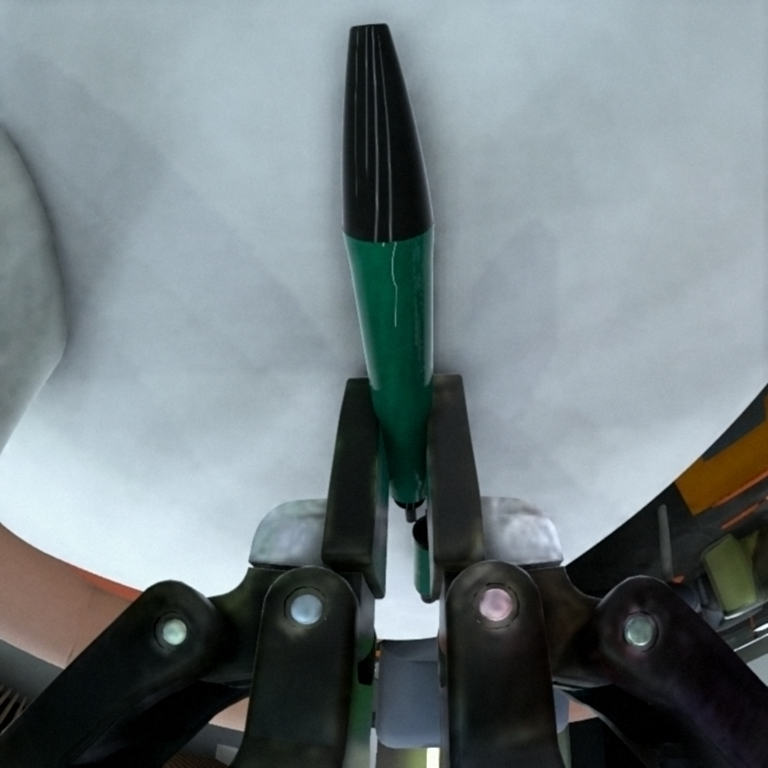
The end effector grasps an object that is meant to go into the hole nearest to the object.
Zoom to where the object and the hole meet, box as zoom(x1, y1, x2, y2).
zoom(340, 430, 480, 570)
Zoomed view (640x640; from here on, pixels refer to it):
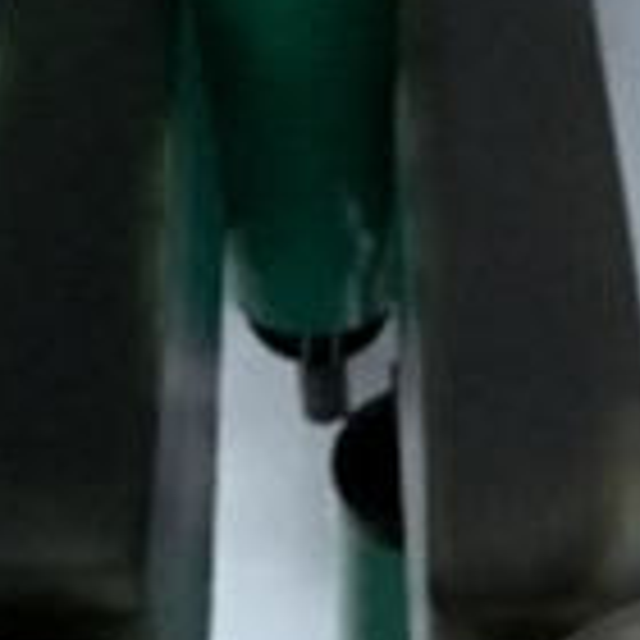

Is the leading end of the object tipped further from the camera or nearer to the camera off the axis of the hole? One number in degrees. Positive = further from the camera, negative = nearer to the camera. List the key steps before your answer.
Leading end at x=325, y=402
30 mm back along its center line: x=308, y=170
If it were straight, that would be at x=308, y=85
The difference has a component of 79.1 px nearer to the camera
At about 15.58 px/mm, that's 79.1 / 15.58 = 5.1 mm
Its tail end leans asin(5.1 / 30) = 10° that way, so its leading end points further from the camera
Final answer: +10

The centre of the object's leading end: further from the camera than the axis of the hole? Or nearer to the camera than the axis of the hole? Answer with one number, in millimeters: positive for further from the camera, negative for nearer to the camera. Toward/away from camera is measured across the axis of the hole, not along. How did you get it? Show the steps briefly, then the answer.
Leading end at x=325, y=402, hole at x=420, y=459
Gap along the axis ≈ 2.6 mm
Pushed straight in, it lands at x=326, y=424
Its miss has a component of 37.4 px further from the camera
Scale that way ≈ 13.53 px/mm
Offset = 37.4 / 13.53 = 2.8 mm
Final answer: +2.8

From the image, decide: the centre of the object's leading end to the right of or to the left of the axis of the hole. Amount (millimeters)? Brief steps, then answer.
Leading end at x=325, y=402, hole at x=420, y=459
Gap along the axis ≈ 2.6 mm
Pushed straight in, it lands at x=326, y=424
Its miss has a component of 94.3 px to the left
Scale that way ≈ 16.0 px/mm
Offset = 94.3 / 16.0 = 5.9 mm
Final answer: Left, 5.9 mm
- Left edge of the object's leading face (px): x=299, y=403
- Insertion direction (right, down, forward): [0.08, 0.77, 0.63]
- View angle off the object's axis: 22°
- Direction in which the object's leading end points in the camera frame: [0.08, 0.66, 0.75]
